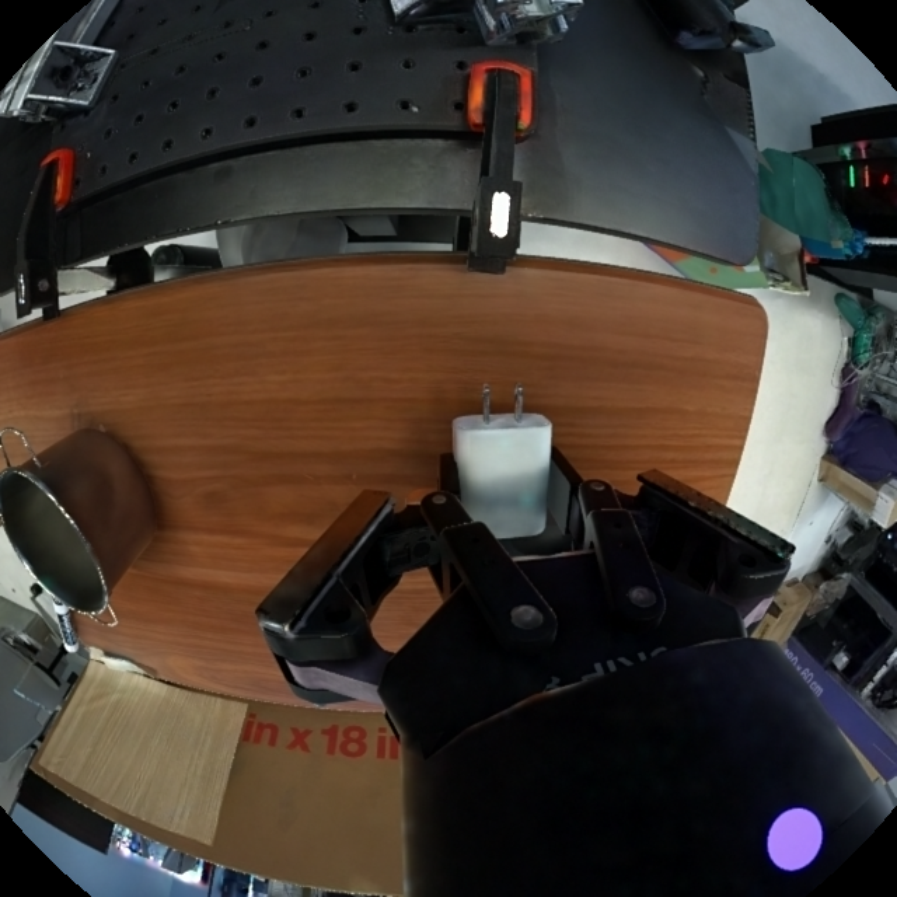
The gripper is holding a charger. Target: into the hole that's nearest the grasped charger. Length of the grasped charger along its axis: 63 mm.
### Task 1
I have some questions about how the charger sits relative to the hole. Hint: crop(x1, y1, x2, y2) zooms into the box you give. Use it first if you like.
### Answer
crop(360, 290, 690, 620)
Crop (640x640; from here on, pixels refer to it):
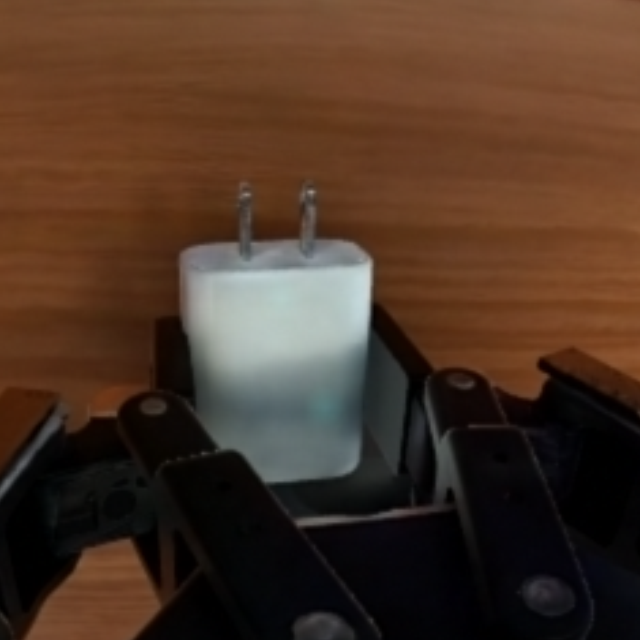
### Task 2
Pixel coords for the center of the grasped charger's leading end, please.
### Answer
(272, 456)
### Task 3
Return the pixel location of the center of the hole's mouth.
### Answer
(374, 485)
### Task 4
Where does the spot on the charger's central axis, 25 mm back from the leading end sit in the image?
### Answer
(274, 355)
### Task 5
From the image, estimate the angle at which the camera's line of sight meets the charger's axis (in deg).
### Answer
60
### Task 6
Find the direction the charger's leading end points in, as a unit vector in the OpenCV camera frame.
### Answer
[0.04, 0.94, 0.33]
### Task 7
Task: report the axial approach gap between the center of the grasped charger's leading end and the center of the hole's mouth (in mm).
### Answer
4
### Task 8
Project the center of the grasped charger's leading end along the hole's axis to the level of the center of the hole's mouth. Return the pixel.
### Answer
(269, 472)
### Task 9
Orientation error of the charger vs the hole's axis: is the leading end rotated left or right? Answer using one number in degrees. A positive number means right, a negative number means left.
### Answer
8
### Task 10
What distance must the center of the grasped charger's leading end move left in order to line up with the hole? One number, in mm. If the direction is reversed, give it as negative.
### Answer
-24
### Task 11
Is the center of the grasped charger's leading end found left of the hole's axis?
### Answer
Yes
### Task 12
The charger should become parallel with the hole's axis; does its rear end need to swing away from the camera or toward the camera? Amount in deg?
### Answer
2° toward
